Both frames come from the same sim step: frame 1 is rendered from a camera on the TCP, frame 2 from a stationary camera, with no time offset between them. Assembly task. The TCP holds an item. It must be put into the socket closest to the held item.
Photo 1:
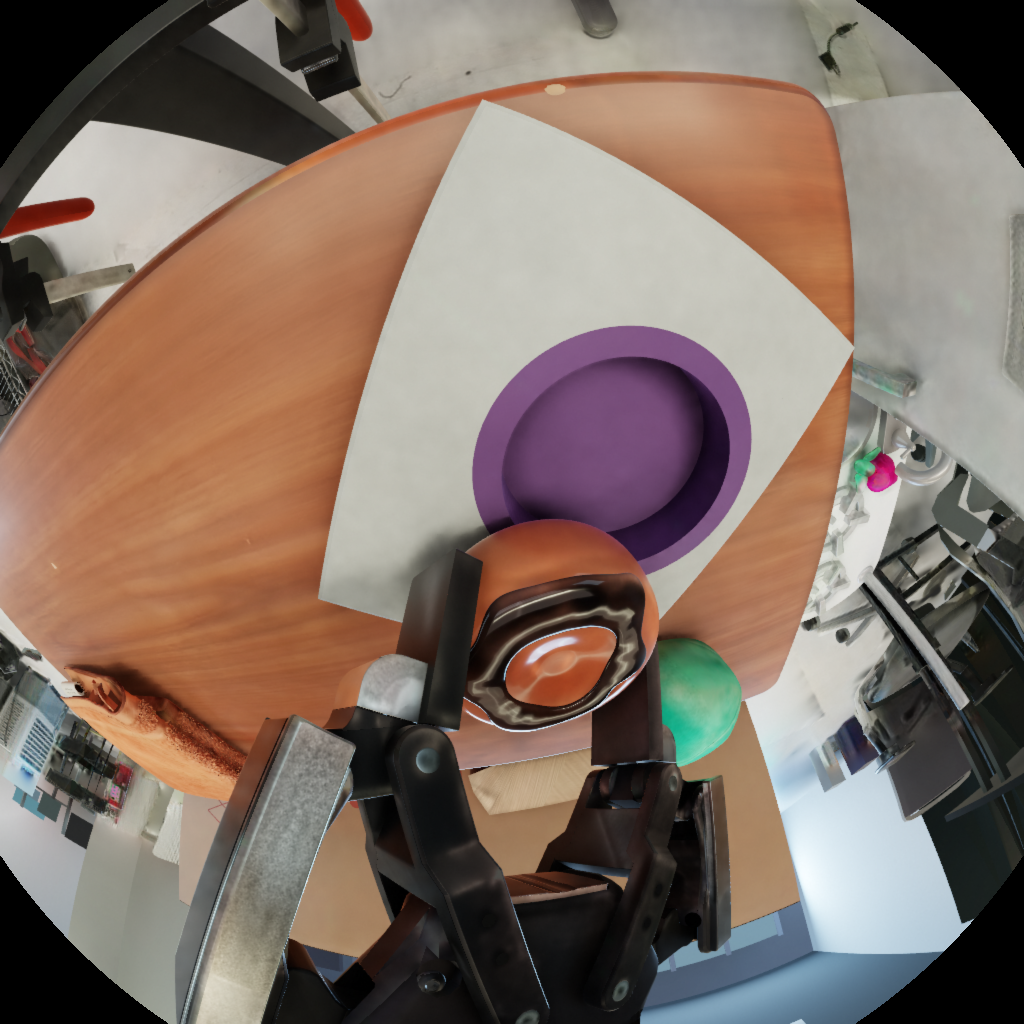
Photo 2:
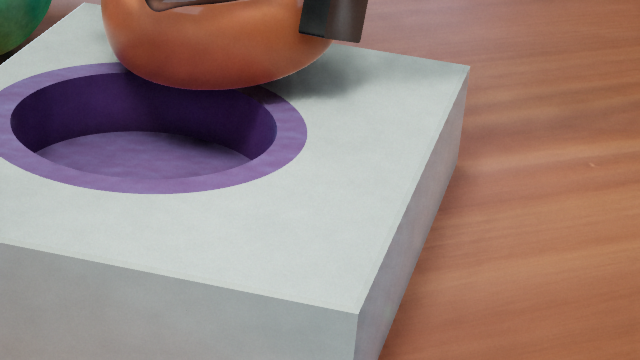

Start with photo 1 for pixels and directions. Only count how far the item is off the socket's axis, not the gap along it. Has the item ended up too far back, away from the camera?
Yes
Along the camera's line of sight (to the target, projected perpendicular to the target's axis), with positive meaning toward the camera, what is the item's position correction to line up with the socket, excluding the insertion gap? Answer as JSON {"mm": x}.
{"mm": 28.4}
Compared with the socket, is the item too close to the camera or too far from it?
Too far
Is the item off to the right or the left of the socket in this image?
The left
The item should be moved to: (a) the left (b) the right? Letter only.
b
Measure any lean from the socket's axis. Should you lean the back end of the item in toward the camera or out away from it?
away
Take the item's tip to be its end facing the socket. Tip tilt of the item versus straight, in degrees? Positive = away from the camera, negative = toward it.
+3°
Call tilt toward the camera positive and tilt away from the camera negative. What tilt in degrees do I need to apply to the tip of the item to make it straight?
+3°
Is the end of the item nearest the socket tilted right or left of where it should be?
left
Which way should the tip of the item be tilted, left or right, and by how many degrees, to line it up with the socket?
Right, 11 degrees
